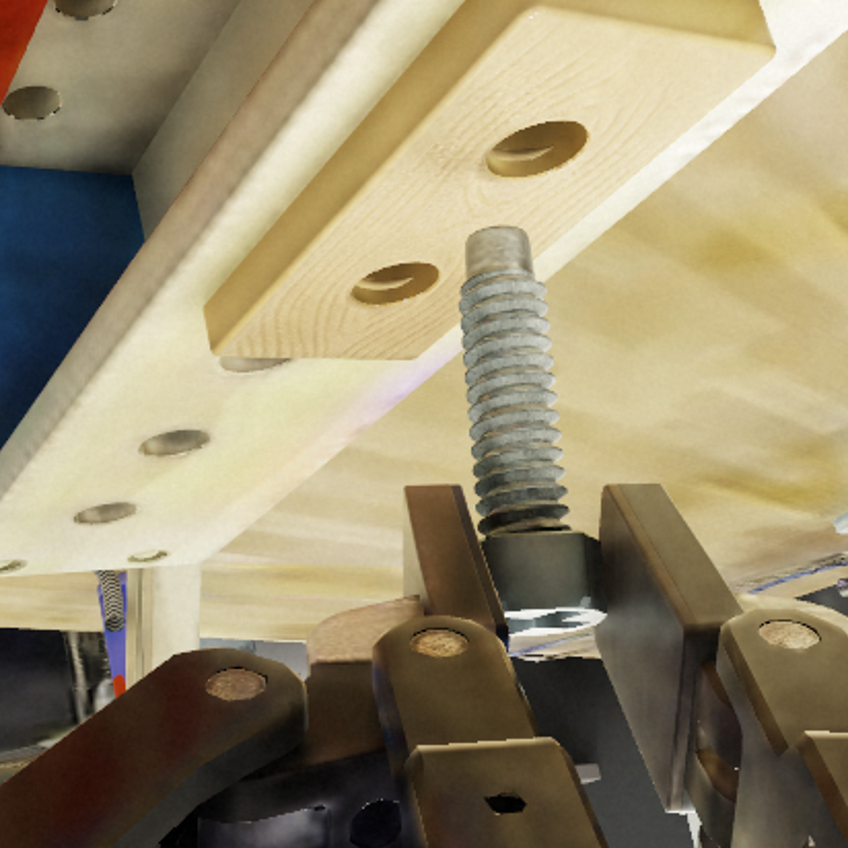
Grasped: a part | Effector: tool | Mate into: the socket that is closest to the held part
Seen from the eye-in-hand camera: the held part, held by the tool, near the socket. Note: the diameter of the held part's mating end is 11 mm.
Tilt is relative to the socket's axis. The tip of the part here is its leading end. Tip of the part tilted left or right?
Right

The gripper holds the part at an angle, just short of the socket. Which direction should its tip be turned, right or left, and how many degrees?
Left, 9 degrees

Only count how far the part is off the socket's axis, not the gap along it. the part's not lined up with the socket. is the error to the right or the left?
to the left

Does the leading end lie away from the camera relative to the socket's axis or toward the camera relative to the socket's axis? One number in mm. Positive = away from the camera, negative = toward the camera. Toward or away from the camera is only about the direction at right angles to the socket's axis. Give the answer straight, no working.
0.7
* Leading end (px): [496, 237]
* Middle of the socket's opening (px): [537, 151]
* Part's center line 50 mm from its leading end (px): [532, 616]
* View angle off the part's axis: 65 degrees
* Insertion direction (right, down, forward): [-0.21, -0.93, 0.31]
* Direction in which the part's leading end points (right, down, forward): [-0.05, -0.96, 0.28]
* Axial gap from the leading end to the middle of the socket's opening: 9.6 mm
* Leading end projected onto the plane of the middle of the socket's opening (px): [478, 173]
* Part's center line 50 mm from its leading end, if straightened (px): [600, 604]
